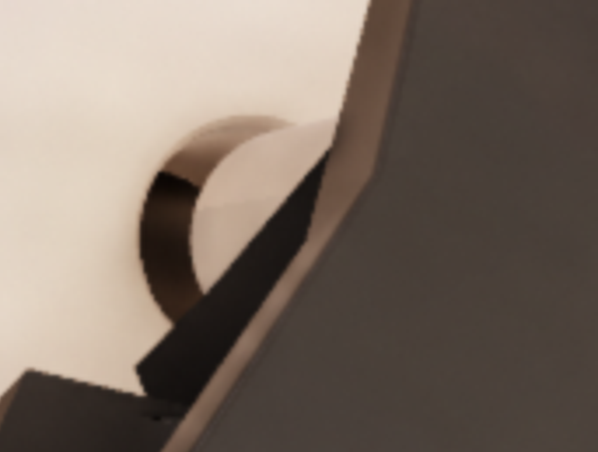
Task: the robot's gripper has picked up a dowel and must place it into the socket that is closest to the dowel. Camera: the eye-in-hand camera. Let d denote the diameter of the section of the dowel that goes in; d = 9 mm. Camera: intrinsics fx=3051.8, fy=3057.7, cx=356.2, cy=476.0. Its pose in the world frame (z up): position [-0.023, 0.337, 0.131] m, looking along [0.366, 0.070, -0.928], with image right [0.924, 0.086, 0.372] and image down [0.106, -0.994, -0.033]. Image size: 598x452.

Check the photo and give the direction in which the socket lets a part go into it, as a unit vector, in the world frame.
[0.00, 0.00, -1.00]
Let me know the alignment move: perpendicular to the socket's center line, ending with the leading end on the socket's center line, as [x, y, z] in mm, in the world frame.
[-0.8, 0.2, 0.0]
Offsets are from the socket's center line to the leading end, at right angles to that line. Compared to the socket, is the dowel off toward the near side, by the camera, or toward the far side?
Toward the far side, 0.7 mm.
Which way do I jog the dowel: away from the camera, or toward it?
toward
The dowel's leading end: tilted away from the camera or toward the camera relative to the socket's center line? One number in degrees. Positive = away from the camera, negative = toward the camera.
+3
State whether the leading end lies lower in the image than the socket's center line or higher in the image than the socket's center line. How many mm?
0.5 mm lower
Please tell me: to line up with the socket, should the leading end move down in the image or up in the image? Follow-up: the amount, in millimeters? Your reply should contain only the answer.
0.5 mm up
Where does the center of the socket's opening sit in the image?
(260, 241)
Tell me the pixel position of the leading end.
(297, 242)
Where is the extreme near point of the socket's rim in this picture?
(146, 275)
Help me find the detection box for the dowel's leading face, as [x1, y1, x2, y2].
[190, 129, 401, 354]
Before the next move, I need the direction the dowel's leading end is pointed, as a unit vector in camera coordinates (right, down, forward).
[-0.33, -0.02, 0.94]
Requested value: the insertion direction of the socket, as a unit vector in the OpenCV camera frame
[-0.37, 0.03, 0.93]
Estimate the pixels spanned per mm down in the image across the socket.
24.9
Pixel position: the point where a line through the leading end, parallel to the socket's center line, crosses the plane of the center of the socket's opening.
(278, 247)
